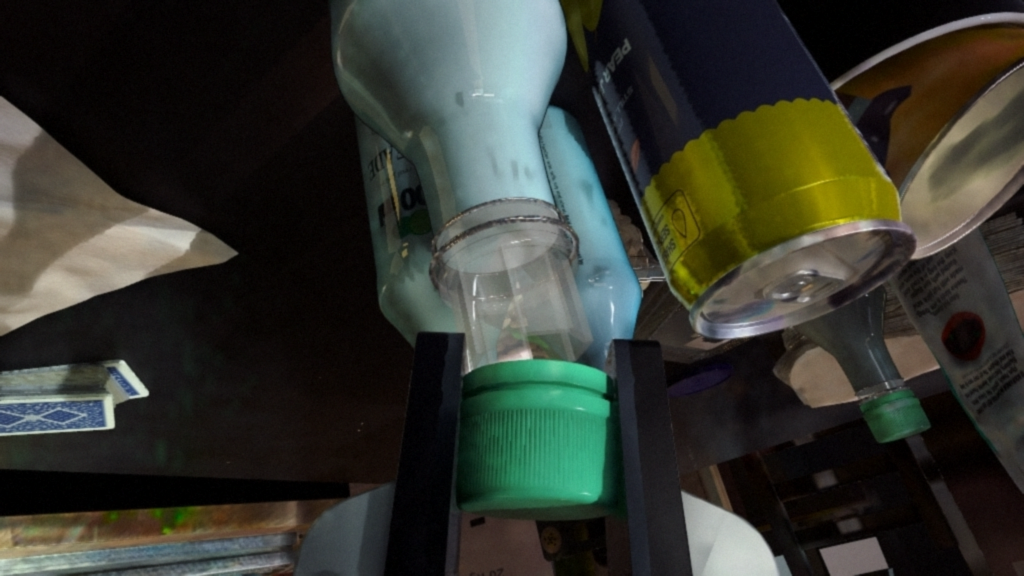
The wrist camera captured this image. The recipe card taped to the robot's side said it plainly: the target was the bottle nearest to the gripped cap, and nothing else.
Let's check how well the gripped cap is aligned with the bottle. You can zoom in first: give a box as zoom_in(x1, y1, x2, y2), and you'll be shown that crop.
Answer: zoom_in(400, 280, 690, 570)
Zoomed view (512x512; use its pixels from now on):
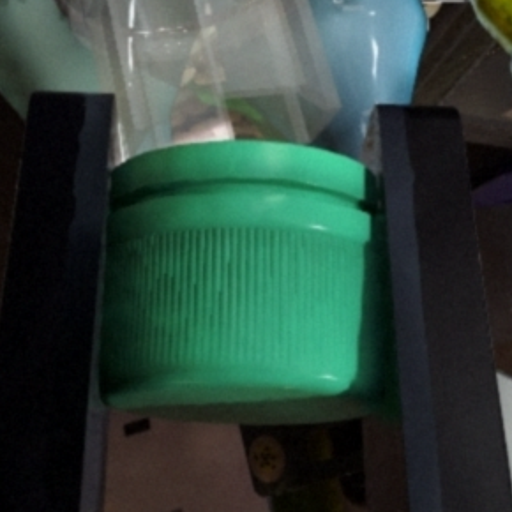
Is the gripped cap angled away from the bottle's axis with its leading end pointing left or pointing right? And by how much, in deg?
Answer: Right, 14 degrees
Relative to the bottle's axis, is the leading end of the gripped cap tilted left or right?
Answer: Right
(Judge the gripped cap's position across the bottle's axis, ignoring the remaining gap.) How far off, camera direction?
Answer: 4 mm too far from the camera.
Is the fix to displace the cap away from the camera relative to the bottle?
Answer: No
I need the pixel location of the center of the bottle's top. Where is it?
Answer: (228, 136)
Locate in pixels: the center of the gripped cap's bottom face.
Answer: (242, 187)
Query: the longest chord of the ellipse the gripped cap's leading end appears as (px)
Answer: 273 px
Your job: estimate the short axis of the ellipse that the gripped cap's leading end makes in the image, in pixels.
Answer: 87 px
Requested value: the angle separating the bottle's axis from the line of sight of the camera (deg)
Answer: 70 degrees
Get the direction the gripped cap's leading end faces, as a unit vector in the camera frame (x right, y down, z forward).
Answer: [0.03, -0.89, 0.46]
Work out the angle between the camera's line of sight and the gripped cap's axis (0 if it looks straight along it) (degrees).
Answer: 72 degrees
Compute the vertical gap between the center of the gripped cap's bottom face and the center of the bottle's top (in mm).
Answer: 4 mm
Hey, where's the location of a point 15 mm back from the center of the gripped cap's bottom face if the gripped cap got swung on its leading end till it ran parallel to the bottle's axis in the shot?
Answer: (284, 352)
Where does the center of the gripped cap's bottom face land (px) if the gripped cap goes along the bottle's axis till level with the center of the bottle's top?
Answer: (232, 149)
